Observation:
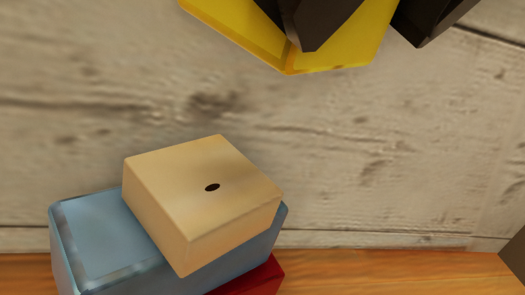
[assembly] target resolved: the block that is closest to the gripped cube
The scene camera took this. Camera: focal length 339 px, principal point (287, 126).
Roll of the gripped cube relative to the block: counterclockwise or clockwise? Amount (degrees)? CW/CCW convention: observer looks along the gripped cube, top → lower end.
Counterclockwise, 1 degree
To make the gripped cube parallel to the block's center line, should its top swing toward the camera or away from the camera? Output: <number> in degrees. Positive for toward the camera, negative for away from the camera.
1
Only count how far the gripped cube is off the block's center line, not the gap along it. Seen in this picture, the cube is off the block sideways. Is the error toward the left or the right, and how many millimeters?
Toward the right, 7.0 mm
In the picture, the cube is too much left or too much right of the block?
Too much right
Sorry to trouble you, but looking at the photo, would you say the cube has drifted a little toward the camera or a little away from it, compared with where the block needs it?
toward
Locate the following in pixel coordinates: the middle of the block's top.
(207, 175)
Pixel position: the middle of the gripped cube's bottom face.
(277, 39)
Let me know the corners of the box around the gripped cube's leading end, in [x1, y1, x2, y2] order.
[173, 7, 371, 80]
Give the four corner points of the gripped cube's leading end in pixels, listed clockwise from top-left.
(173, 7), (274, 15), (371, 67), (282, 80)
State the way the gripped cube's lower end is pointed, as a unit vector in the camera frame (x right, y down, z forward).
[-0.30, 0.83, 0.48]
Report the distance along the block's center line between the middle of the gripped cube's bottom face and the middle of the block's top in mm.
39.6 mm
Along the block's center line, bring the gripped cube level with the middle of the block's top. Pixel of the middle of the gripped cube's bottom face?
(233, 185)
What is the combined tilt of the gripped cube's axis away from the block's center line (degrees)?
1 degree
